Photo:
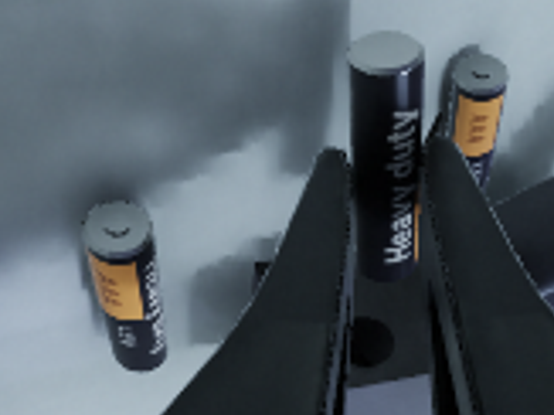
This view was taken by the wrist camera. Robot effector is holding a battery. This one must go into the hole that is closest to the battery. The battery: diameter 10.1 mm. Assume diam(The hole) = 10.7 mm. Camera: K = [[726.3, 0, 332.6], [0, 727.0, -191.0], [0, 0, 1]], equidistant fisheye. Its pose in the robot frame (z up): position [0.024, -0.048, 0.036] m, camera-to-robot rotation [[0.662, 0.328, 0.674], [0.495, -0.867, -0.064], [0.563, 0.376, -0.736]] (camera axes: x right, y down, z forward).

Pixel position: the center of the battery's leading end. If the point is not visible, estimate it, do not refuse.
(385, 265)
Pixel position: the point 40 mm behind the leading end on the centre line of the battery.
(386, 75)
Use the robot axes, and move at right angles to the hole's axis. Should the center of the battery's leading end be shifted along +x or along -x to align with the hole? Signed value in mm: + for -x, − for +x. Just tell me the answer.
3.0
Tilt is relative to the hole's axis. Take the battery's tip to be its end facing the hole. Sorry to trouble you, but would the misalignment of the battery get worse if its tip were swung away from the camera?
No
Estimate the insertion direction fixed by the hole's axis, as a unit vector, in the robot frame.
[0.47, -0.88, 0.00]
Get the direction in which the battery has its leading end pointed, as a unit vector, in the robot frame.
[0.51, -0.83, 0.20]
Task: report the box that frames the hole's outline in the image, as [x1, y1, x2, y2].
[334, 317, 394, 366]
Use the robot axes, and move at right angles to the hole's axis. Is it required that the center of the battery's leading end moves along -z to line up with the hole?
No
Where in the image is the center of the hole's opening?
(364, 341)
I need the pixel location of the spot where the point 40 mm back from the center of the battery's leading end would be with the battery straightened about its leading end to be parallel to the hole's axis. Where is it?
(439, 100)
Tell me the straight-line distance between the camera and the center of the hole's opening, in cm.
14.0 cm
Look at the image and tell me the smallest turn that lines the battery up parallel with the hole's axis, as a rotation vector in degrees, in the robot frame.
[10, 5, -4]
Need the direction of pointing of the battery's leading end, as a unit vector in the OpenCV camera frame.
[0.04, 0.97, 0.26]
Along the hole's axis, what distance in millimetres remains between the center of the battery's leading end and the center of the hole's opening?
19.4 mm
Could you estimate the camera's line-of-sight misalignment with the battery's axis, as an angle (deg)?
39 degrees
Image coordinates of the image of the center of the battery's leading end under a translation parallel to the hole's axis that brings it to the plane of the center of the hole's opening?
(366, 317)
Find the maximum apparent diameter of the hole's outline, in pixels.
60 px
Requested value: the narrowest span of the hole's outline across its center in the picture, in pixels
49 px
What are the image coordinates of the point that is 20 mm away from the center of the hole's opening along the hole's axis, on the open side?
(384, 289)
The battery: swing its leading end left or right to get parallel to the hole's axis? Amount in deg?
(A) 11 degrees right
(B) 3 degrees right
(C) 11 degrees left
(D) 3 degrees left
C
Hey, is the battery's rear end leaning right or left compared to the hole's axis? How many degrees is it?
Left, 11 degrees
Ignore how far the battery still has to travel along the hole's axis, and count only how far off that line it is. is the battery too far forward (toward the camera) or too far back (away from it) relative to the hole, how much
too far back, 5.1 mm
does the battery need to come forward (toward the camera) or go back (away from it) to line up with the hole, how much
forward, 5.1 mm
